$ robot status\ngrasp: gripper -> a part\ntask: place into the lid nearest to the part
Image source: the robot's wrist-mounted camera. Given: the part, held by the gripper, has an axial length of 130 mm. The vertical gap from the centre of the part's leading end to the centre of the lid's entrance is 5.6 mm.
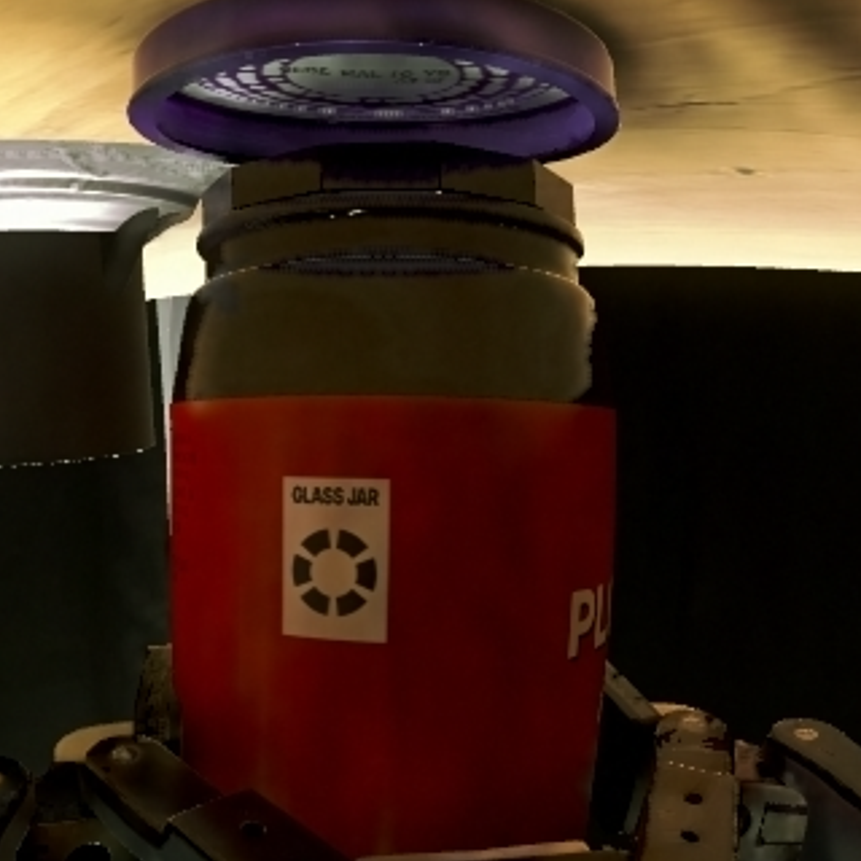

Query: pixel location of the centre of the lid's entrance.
[373, 122]
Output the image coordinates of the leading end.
[387, 192]
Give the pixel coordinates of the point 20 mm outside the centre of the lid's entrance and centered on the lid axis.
[376, 262]
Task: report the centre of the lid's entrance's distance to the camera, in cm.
12.9 cm
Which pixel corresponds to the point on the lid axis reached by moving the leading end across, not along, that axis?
[374, 160]
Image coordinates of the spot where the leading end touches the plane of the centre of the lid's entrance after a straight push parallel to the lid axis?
[387, 159]
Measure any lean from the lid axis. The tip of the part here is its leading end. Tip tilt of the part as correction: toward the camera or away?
As correction, the tip should be tilted 5° toward the camera.
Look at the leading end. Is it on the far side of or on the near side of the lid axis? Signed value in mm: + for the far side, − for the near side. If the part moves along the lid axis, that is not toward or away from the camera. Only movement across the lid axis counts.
24.1
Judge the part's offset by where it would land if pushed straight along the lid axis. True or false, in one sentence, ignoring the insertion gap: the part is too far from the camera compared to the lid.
True, it is too far from the camera.
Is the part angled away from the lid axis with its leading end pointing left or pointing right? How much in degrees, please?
1° left
